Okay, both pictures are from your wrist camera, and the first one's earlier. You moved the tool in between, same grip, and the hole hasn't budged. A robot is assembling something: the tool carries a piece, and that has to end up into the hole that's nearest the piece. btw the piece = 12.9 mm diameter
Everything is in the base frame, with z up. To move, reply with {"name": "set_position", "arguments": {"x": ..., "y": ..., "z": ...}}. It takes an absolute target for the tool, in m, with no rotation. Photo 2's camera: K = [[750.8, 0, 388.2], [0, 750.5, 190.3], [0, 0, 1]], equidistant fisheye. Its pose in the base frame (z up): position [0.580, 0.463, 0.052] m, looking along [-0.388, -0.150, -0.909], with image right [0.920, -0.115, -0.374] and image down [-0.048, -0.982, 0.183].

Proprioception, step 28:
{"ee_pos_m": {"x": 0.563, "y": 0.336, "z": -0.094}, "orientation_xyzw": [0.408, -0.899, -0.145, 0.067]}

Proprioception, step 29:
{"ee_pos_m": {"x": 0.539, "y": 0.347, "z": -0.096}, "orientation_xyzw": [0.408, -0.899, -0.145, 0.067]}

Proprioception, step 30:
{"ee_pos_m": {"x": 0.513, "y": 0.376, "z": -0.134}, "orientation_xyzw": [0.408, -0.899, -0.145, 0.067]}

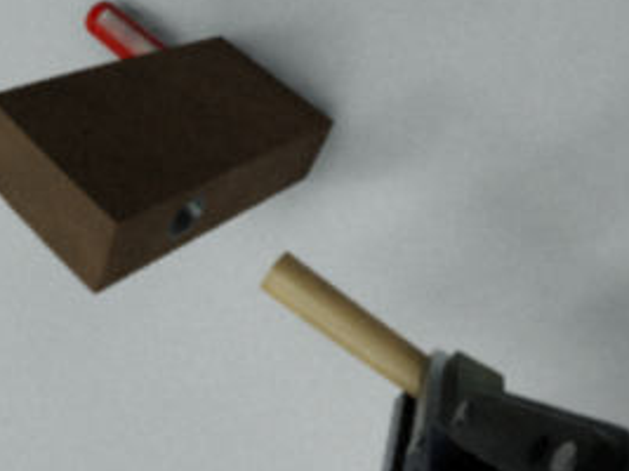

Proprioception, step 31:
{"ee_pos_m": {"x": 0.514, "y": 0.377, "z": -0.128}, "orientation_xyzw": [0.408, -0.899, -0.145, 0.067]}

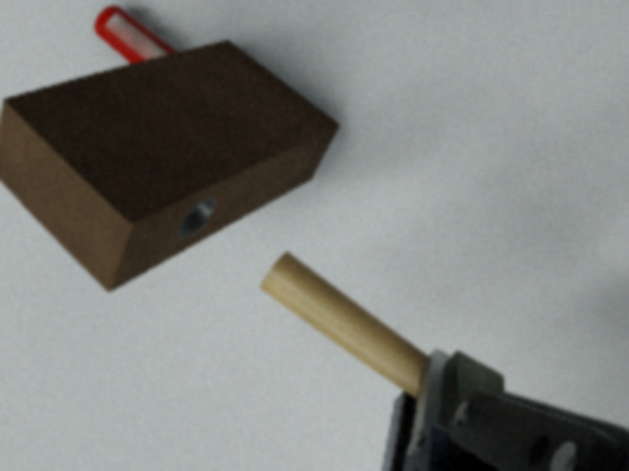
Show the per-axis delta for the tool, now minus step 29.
{"x": -0.025, "y": 0.030, "z": -0.032}

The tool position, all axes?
{"x": 0.514, "y": 0.377, "z": -0.128}
